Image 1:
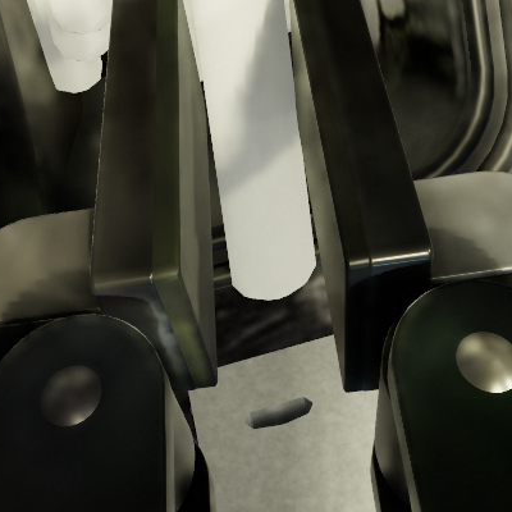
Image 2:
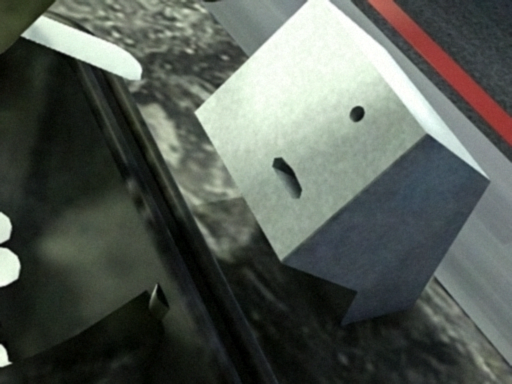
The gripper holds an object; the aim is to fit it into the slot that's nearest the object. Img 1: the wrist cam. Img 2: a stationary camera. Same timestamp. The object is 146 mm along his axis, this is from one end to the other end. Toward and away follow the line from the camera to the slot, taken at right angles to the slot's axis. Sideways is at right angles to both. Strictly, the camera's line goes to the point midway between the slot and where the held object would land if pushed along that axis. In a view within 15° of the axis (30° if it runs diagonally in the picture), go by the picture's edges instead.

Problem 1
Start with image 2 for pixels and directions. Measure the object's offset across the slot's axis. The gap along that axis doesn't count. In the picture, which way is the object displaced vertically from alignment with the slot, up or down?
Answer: Up
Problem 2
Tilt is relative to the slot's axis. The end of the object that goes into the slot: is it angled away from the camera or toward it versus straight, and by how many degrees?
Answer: Toward the camera, 4°
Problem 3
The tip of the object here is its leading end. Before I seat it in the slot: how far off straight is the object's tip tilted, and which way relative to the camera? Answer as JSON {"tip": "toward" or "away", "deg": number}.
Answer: {"tip": "toward", "deg": 4}
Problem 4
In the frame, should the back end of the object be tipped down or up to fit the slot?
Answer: up
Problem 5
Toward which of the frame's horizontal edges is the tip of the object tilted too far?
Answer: Toward the top edge
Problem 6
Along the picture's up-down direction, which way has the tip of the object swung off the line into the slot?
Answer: Upward
